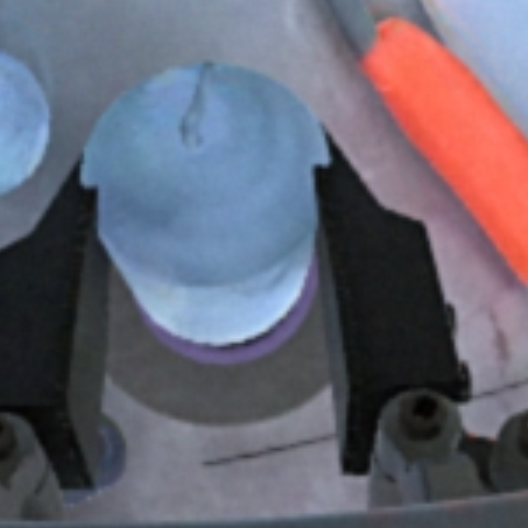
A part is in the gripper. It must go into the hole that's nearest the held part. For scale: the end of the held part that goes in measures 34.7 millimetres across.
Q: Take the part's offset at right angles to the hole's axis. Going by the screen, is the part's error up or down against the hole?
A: The error is down on the screen.

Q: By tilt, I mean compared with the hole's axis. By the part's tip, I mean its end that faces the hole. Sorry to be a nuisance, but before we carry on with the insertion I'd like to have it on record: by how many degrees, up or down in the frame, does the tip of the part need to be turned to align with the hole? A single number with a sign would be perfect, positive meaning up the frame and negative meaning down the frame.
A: +14°

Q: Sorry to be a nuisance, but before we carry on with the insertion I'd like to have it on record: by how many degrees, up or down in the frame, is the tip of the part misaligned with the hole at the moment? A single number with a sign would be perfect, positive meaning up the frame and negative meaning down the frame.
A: -14°
